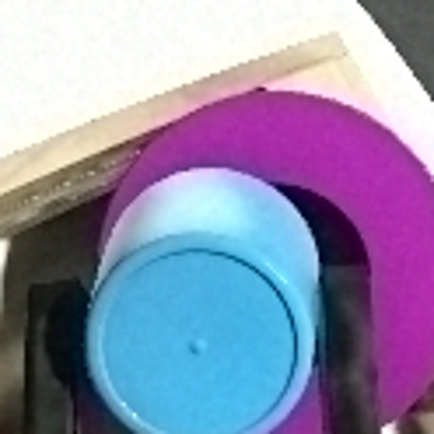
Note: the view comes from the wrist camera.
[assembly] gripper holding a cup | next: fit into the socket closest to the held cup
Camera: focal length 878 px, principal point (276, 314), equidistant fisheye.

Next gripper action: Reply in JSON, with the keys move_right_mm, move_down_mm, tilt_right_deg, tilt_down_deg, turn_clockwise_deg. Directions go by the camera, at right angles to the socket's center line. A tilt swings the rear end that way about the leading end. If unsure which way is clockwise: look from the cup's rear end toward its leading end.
{"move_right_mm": 7.9, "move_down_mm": 4.7, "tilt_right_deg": -9, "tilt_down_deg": -3, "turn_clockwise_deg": 0}

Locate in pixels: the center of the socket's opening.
(274, 279)

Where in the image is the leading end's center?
(211, 276)

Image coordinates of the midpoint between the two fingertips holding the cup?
(202, 284)

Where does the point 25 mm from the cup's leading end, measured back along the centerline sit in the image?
(205, 303)

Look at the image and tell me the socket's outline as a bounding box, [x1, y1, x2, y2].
[181, 184, 370, 373]

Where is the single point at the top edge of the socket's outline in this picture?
(274, 183)

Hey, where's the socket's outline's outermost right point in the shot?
(371, 281)

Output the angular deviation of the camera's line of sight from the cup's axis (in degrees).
10.2

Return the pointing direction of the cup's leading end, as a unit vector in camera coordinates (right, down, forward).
[-0.04, -0.22, 0.98]

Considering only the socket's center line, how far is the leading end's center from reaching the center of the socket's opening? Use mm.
Unclear from nearly end-on: roughly 15 to 36 mm. A look from the side would settle it.

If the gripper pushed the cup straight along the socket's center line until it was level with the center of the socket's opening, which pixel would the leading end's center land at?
(239, 258)

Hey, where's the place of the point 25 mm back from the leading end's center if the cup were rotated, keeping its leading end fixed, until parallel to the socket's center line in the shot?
(181, 295)
